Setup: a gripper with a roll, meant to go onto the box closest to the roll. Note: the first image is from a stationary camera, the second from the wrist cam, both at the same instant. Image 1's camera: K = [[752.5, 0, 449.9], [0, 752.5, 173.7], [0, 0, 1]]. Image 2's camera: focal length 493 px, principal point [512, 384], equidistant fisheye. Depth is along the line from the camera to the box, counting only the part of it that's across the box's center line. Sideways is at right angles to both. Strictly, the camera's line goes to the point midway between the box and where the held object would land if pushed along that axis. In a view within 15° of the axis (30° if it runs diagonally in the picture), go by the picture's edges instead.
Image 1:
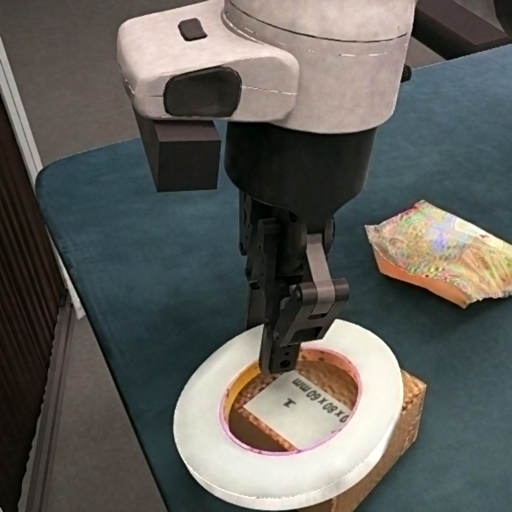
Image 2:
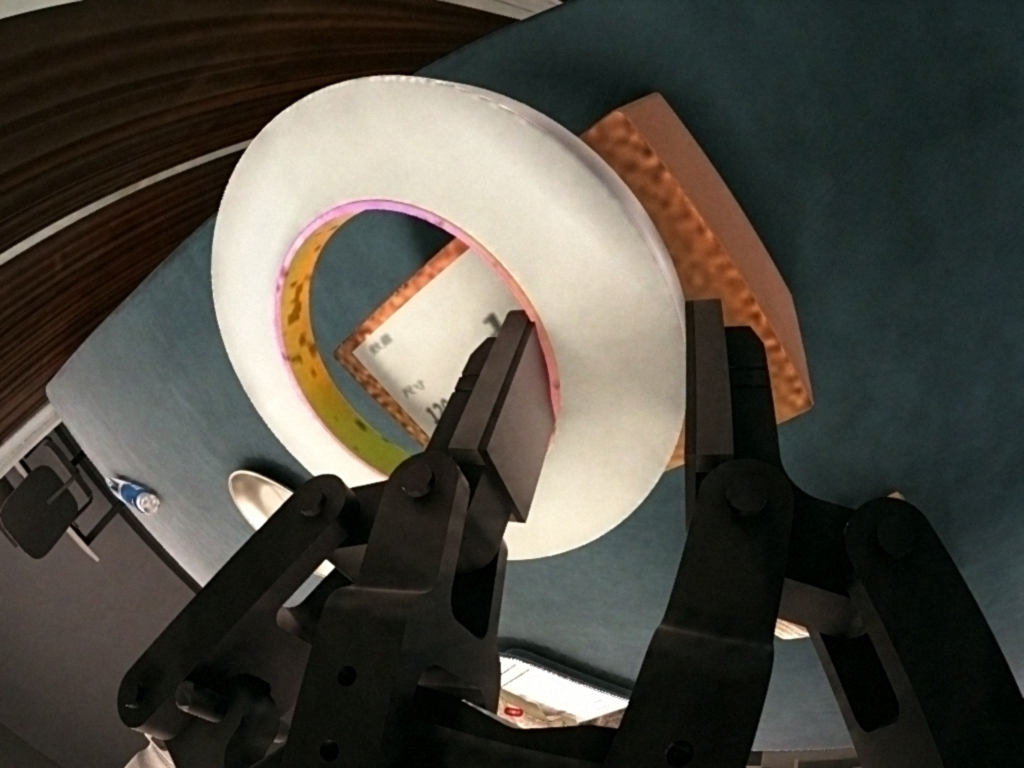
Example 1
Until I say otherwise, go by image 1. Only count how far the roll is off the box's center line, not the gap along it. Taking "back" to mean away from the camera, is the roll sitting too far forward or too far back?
too far forward
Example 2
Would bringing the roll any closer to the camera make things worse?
Yes
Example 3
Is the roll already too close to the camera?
Yes
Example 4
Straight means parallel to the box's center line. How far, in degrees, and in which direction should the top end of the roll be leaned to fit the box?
4.0° to the right
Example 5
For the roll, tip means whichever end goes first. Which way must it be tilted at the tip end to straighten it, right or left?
left
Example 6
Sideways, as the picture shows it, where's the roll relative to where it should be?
Too far left
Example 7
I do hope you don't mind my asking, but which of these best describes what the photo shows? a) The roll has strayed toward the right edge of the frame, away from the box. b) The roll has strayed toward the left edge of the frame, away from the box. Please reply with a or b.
b
